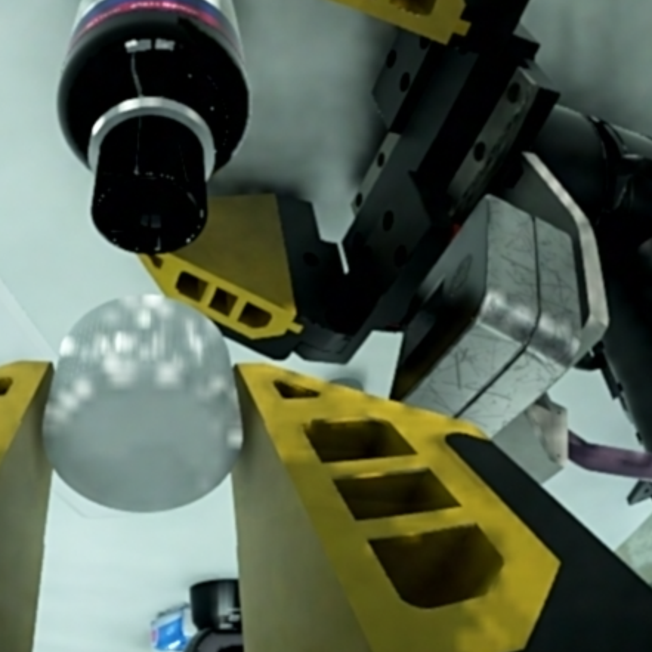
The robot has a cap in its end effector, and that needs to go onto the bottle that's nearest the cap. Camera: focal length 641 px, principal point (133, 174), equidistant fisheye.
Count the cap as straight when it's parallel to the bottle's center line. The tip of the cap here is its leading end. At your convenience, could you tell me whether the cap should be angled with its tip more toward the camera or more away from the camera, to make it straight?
Toward
